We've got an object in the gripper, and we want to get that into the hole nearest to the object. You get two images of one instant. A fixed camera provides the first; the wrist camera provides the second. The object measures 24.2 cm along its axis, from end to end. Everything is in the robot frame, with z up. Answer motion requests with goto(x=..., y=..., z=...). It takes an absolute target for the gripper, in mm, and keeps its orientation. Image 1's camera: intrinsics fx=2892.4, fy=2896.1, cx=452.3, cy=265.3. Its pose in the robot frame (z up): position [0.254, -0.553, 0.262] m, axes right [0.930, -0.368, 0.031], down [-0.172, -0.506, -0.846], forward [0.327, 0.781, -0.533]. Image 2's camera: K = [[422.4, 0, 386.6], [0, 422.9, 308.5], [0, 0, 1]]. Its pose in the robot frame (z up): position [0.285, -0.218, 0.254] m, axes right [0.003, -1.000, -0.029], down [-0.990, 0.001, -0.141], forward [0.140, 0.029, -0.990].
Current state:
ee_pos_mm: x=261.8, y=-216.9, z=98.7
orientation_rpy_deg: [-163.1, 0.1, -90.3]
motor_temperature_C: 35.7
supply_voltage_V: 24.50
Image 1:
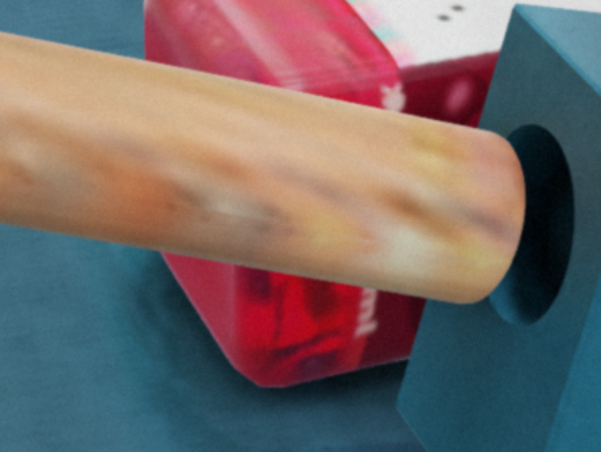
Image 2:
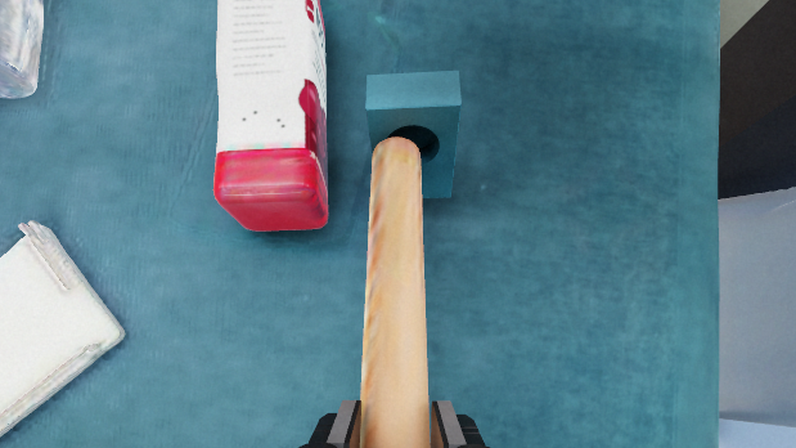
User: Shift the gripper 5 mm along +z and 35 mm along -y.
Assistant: goto(x=261.8, y=-251.9, z=103.7)

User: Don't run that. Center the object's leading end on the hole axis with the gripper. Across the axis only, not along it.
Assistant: goto(x=262.8, y=-225.1, z=102.4)
